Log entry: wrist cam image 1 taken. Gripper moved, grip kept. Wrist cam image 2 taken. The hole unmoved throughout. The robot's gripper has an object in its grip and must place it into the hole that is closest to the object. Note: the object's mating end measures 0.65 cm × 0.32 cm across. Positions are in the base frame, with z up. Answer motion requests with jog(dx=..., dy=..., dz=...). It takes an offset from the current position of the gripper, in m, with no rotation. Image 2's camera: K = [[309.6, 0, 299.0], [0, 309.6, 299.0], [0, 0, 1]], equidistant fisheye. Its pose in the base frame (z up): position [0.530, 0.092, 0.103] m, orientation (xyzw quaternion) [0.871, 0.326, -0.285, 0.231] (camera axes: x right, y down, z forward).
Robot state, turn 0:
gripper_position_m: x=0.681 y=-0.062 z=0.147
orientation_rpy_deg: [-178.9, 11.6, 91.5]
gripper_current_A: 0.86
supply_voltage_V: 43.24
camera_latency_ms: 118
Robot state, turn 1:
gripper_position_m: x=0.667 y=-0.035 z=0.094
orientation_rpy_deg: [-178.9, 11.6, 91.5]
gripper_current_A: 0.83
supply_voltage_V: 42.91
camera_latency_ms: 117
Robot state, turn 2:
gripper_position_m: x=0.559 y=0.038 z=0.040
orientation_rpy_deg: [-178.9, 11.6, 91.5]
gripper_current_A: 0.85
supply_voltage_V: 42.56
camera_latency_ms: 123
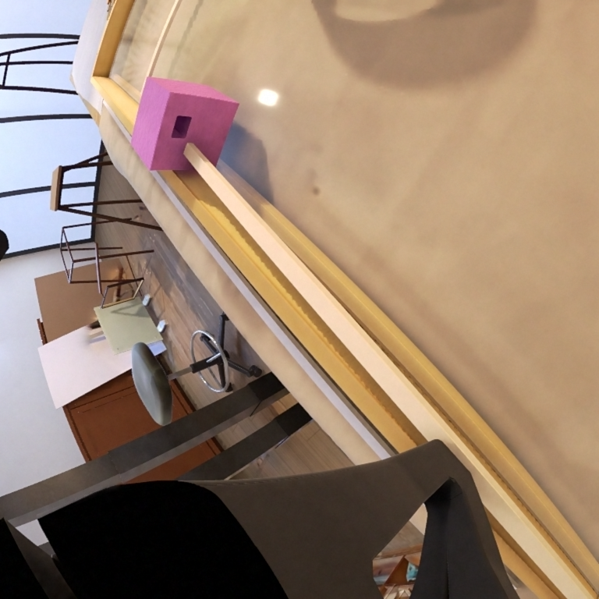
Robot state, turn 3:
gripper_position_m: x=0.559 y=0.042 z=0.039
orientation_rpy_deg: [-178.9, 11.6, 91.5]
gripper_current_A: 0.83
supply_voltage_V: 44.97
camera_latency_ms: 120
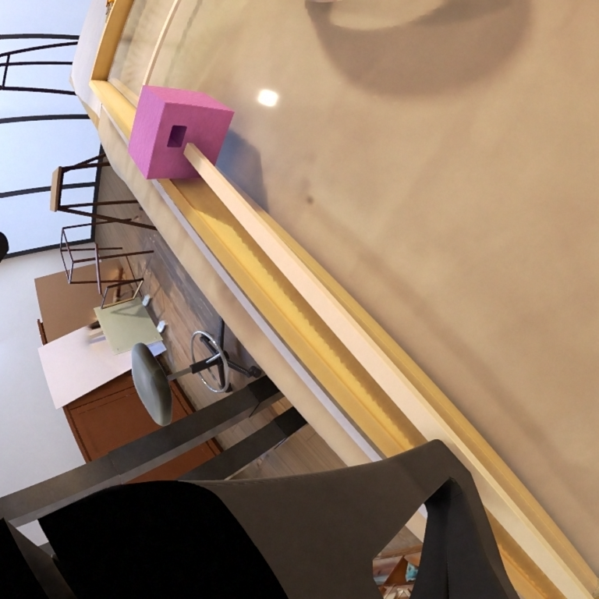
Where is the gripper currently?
x=0.559 y=0.042 z=0.039
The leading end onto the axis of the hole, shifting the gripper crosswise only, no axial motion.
jog(dx=0.000, dy=0.005, dz=0.007)
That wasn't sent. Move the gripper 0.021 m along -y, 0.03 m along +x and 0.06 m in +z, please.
jog(dx=0.030, dy=-0.021, dz=0.060)
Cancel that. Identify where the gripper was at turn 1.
x=0.667 y=-0.035 z=0.094
